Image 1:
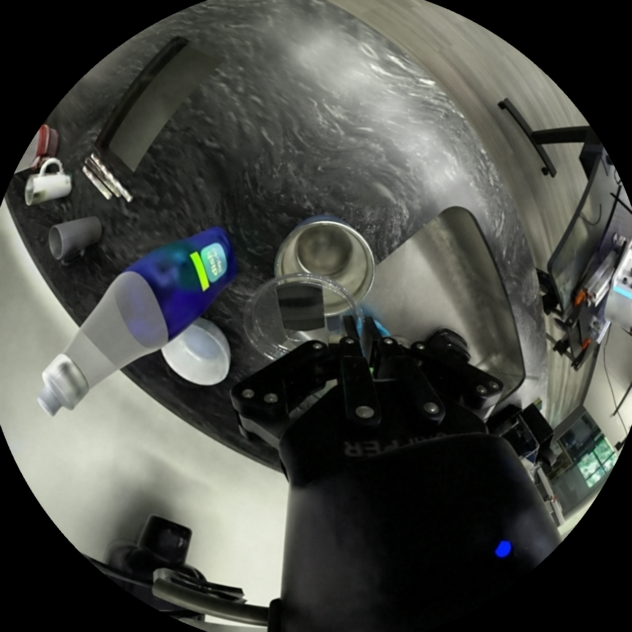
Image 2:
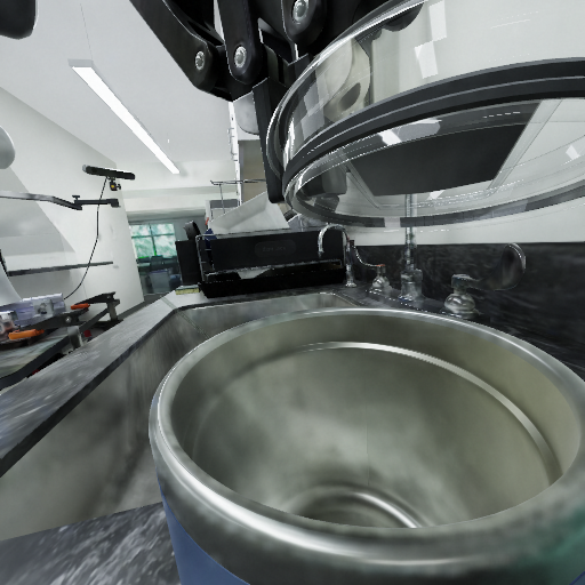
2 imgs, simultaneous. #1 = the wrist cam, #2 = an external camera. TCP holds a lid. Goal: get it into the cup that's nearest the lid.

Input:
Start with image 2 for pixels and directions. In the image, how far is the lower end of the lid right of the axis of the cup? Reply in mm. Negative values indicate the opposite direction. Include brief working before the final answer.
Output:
Leading end at (426, 207), cup at (341, 349)
Gap along the axis ≈ 34.9 mm
Pushed straight in, it lands at (425, 325)
Its miss has a component of 83.2 px right
Scale that way ≈ 3.75 px/mm
Offset = 83.2 / 3.75 = 22.2 mm
Answer: 22.2

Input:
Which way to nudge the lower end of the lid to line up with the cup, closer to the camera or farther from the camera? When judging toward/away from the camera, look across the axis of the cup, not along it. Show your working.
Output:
Image 2: leading end at (426, 207), cup at (341, 349)
Image 1: leading end at (304, 317), cup at (325, 271)
Let g be the gap along the axis, d the offset away from image 2's camera, and s the offset to the right in image 2
s ≈ 22.2 mm
In image 2 it looks 38.9 mm out along the axis: 0.91 g + 0.4 d - 0.07 s = 38.9
In image 1 it looks 33.4 mm out along the axis: 0.29 g + 0.95 d + 0.13 s = 33.4
Solving: g = 35.0 mm, d = 21.4 mm
Answer: Closer

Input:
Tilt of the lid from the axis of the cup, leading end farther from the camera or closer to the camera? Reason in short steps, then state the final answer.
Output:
If it were straight, the lid would be seen about 95° from end-on
It's seen about 105° from end-on
Its tail end leans 105 - 95 = 10° farther from the camera, so its leading end points closer to the camera
Answer: Closer

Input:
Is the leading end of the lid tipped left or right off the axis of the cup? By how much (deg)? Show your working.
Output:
Leading end at (426, 207)
10 mm back along its center line: (428, 171)
If it were straight, that would be at (427, 169)
The difference has a component of 2.2 px right
At about 4.1 px/mm, that's 2.2 / 4.1 = 0.5 mm
Its tail end leans asin(0.5 / 10) = 3° that way, so its leading end points left
Answer: 3 deg left
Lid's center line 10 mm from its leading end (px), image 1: (303, 325)
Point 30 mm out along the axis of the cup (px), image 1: (326, 283)
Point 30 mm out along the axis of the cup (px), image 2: (335, 231)
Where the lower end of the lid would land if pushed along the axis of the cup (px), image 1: (306, 299)
